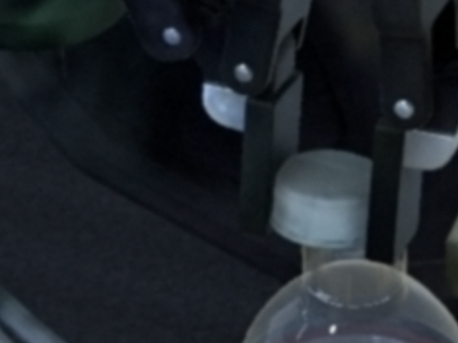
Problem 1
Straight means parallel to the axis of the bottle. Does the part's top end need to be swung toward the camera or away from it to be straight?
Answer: The top end needs to be swung toward the camera.
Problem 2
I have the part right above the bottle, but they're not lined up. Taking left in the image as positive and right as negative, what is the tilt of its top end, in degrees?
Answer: -3°
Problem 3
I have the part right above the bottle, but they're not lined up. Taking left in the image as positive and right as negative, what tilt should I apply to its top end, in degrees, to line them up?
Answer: 3°
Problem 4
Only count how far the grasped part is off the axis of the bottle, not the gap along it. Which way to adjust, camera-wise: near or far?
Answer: Far.
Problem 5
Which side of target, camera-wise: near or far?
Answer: Near.
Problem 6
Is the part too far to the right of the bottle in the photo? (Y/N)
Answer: N
